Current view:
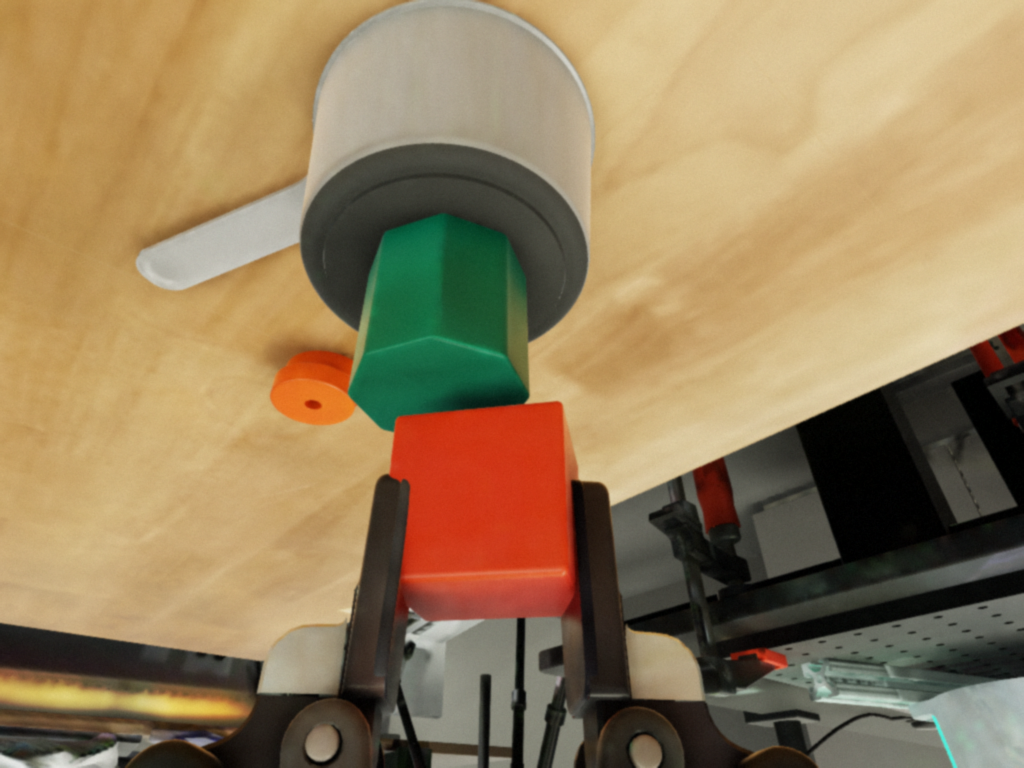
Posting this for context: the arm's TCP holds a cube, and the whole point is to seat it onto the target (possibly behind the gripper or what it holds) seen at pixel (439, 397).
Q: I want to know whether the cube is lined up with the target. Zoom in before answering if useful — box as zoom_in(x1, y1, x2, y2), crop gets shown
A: zoom_in(300, 268, 800, 768)
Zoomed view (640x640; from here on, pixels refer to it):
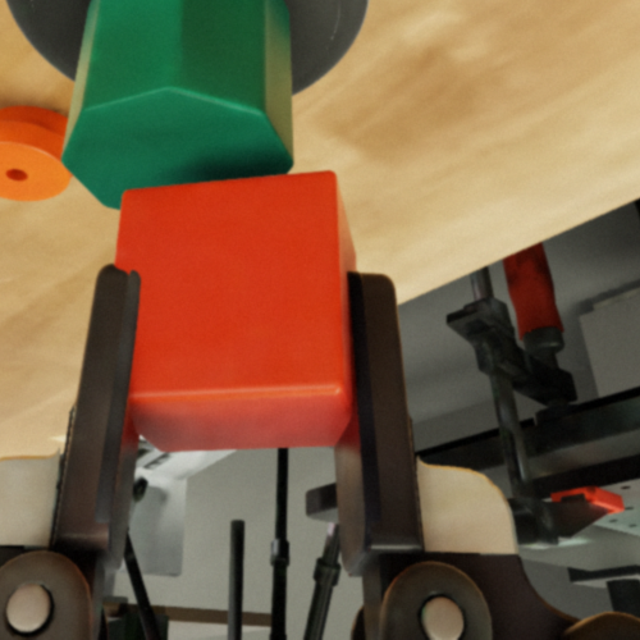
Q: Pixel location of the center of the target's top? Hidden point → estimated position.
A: (178, 165)
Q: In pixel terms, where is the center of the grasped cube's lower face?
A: (246, 220)
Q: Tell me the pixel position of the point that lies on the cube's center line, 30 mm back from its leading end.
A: (241, 406)
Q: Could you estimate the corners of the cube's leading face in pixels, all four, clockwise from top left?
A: (119, 185), (337, 164), (356, 251), (173, 265)
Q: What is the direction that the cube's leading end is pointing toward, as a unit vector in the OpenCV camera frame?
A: [0.01, -0.83, 0.56]
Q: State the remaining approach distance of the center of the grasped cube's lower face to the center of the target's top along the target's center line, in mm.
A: 10.8 mm
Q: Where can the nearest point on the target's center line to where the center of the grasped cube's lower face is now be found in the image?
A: (174, 219)
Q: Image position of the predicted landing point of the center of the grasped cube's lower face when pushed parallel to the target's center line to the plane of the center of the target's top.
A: (247, 166)
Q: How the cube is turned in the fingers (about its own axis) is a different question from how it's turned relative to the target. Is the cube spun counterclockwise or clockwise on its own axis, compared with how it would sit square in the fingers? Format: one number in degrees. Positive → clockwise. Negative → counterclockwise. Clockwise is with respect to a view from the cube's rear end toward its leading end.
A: -15
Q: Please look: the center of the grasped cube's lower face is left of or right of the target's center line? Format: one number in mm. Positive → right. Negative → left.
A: +11.7
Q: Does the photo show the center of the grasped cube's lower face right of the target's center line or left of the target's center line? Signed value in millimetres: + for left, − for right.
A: -11.7
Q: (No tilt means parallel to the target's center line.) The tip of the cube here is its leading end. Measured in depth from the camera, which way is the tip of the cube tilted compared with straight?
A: Toward the camera
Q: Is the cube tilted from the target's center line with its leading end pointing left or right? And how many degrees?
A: Right, 1°
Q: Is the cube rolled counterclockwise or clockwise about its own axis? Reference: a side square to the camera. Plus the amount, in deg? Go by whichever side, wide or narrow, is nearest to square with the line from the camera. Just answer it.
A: Counterclockwise, 13°
